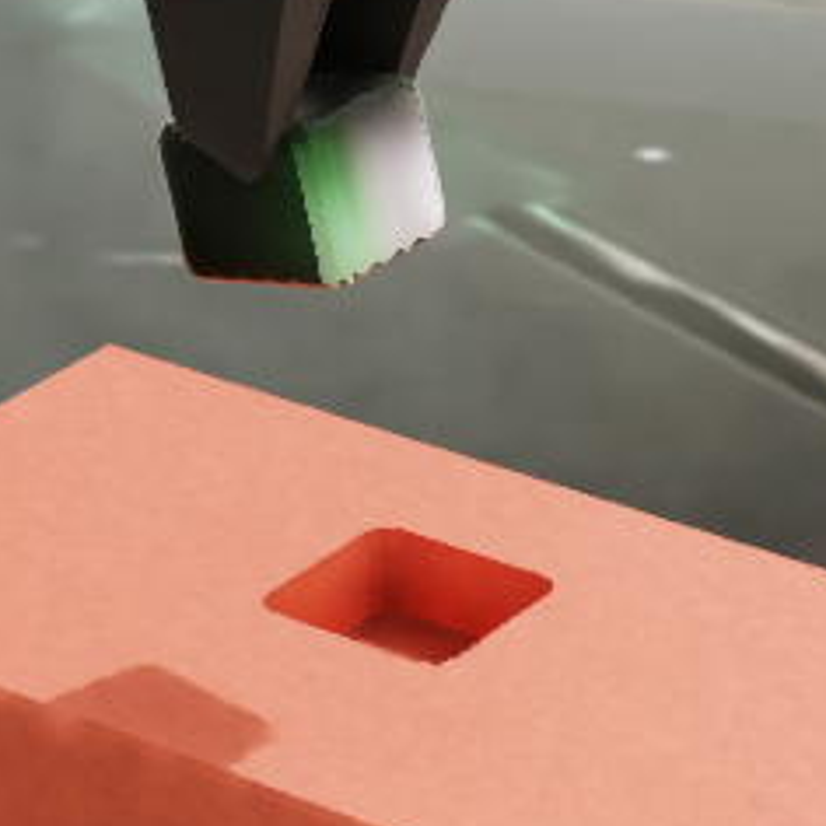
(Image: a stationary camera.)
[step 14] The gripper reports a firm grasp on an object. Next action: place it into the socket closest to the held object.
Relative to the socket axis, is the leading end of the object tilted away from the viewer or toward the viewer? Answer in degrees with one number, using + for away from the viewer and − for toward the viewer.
-8
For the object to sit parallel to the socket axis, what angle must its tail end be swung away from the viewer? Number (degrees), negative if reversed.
-8
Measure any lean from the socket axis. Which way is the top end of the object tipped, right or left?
It's tipped left.
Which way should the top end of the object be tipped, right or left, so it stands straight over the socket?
It should be tipped right.
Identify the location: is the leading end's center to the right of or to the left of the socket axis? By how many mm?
4.4 mm left
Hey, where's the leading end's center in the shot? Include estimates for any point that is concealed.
x=319, y=259
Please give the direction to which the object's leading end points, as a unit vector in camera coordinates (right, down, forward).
[0.18, 0.90, 0.39]
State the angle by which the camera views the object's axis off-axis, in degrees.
73
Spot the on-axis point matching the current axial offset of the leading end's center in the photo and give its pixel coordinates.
x=387, y=247
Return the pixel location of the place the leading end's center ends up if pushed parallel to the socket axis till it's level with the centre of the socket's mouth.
x=343, y=606
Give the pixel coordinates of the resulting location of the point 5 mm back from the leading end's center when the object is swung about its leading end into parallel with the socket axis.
x=314, y=187
